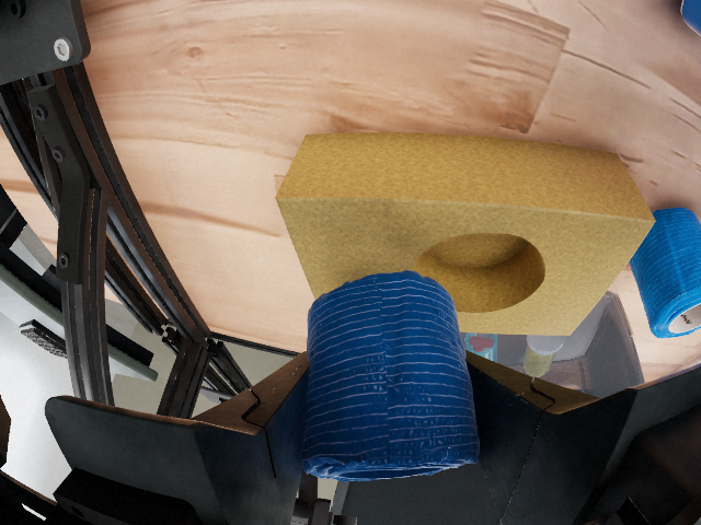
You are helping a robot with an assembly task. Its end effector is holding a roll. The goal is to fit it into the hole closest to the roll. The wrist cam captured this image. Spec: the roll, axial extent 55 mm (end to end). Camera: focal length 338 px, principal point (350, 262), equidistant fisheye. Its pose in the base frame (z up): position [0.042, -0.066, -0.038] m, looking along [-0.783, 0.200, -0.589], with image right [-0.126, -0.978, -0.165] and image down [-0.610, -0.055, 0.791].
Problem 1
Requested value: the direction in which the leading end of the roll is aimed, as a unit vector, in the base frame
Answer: [-0.04, 0.18, -0.98]
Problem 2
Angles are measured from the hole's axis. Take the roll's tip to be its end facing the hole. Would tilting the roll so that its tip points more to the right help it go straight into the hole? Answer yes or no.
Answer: yes
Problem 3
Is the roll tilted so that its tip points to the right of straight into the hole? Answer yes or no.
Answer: no
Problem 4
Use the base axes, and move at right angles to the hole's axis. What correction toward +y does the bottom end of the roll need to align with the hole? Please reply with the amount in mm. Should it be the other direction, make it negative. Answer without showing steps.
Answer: -34.6
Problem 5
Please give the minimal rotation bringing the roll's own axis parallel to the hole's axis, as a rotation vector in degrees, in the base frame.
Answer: [-11, -2, 0]
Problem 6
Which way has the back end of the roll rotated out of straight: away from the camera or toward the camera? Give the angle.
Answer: Toward the camera, 2°
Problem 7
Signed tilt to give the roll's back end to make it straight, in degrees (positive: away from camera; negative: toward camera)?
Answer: +2°
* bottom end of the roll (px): (380, 310)
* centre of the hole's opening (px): (478, 278)
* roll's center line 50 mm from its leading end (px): (389, 459)
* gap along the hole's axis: 16.8 mm
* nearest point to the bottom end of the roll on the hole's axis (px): (480, 318)
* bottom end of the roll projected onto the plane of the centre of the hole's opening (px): (386, 270)
